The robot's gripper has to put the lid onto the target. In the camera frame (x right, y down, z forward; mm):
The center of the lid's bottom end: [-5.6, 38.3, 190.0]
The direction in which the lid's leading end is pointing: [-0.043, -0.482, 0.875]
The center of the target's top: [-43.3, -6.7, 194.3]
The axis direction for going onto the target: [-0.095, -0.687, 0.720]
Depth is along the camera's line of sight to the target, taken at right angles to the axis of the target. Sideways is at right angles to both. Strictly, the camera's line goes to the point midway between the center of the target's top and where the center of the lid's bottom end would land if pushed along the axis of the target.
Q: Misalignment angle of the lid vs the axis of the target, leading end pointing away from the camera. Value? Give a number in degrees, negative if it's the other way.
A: +15
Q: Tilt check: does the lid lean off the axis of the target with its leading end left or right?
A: right
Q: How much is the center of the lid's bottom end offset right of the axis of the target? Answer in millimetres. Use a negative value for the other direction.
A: +36.7
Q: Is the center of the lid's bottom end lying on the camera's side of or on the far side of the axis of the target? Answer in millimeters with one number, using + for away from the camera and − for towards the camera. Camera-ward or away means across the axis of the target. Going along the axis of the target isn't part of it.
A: +26.6
